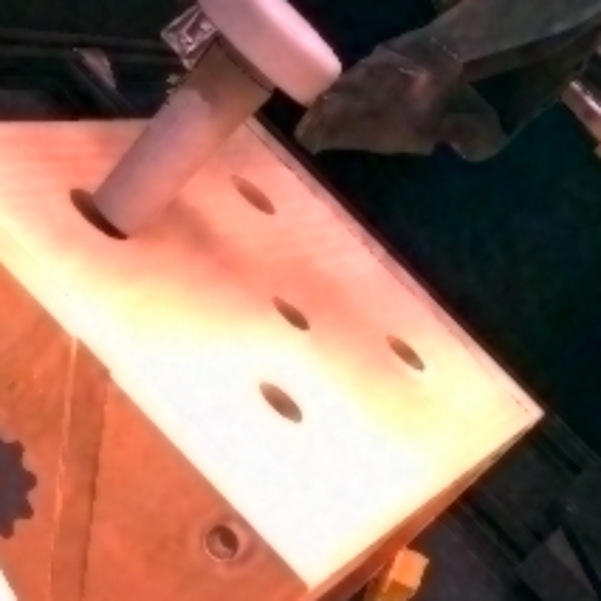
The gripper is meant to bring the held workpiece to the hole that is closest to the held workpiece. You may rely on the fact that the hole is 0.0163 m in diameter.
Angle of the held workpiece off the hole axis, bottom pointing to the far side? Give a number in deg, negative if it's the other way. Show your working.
If it were straight, the held workpiece would be seen about 71° from end-on
It's seen about 76° from end-on
Its top leans 76 - 71 = 5° to the far side, so its bottom points to the near side
Final answer: -5
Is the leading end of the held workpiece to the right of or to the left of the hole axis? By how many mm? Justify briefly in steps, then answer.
Bottom at (114, 217), hole at (99, 214)
Gap along the axis ≈ 1.1 mm
Pushed straight in, it lands at (111, 221)
Its miss has a component of 13.8 px right
Scale that way ≈ 4.52 px/mm
Offset = 13.8 / 4.52 = 3.1 mm
Final answer: 3.1 mm right
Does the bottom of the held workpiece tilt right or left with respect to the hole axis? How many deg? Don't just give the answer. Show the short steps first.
Bottom at (114, 217)
50 mm back along its center line: (267, 35)
If it were straight, that would be at (257, 31)
The difference has a component of 10.6 px right
At about 4.86 px/mm, that's 10.6 / 4.86 = 2.2 mm
Its top leans asin(2.2 / 50) = 3° that way, so its bottom points left
Final answer: 3° left
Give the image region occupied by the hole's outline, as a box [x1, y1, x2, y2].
[69, 188, 128, 239]
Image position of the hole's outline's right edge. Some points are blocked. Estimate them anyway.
(127, 237)
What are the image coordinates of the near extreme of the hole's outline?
(91, 224)
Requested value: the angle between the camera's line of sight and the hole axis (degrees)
70
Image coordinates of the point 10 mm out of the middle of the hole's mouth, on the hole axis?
(126, 179)
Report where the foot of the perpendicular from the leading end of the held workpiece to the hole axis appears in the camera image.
(102, 210)
